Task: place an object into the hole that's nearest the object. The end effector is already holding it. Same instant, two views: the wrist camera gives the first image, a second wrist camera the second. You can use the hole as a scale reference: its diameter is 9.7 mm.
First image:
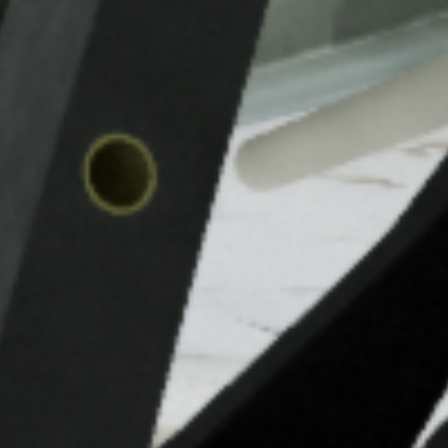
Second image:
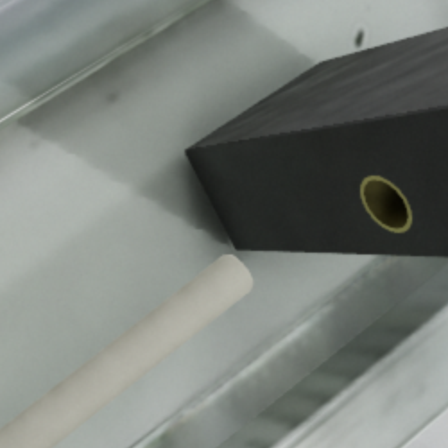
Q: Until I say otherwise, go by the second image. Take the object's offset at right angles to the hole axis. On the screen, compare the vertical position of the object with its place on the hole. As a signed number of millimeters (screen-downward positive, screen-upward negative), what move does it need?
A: +5.3 mm
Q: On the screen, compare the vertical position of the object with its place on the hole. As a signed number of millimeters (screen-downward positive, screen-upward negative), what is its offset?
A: -5.3 mm
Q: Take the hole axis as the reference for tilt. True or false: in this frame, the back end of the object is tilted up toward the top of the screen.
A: False
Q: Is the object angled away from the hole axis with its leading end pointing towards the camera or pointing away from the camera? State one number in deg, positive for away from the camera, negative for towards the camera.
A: -5
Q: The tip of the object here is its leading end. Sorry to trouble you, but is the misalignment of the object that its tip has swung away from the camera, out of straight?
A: No
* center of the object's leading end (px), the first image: (257, 165)
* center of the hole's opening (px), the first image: (120, 173)
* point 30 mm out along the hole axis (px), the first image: (221, 154)
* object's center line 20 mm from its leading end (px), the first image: (334, 135)
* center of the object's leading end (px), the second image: (239, 270)
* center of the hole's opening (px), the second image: (385, 204)
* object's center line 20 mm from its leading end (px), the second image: (144, 345)
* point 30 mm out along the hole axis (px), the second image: (255, 299)
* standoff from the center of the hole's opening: 2.97 cm
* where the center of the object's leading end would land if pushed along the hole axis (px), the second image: (370, 176)
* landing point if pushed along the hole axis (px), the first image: (154, 183)
